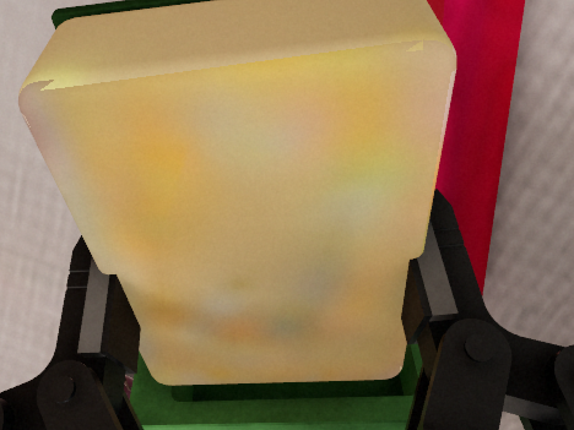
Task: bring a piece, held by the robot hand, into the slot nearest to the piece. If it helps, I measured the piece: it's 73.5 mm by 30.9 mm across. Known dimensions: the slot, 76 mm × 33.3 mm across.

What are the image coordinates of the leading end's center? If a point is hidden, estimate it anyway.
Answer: [273, 338]

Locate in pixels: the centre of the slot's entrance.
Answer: [289, 348]

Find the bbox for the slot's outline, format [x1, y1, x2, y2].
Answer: [169, 299, 422, 402]

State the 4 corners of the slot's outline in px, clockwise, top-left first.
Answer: [180, 310], [398, 299], [422, 395], [169, 402]

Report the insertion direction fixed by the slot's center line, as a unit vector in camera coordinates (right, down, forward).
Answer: [0.15, 0.74, 0.66]

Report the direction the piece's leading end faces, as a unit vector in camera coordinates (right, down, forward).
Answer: [0.14, 0.73, 0.67]

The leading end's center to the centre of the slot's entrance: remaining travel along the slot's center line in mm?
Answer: 6.8 mm

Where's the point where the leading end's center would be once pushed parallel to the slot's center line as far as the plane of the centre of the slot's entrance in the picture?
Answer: [275, 349]

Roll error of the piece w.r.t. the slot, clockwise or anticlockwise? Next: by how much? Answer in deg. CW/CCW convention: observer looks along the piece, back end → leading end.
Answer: 0.0 degrees

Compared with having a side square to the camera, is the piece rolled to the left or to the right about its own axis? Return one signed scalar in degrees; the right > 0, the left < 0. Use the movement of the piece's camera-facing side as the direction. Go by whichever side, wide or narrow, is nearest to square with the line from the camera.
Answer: -6.1

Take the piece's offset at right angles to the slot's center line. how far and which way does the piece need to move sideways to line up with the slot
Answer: 4.6 mm right

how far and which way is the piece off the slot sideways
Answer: 4.6 mm left
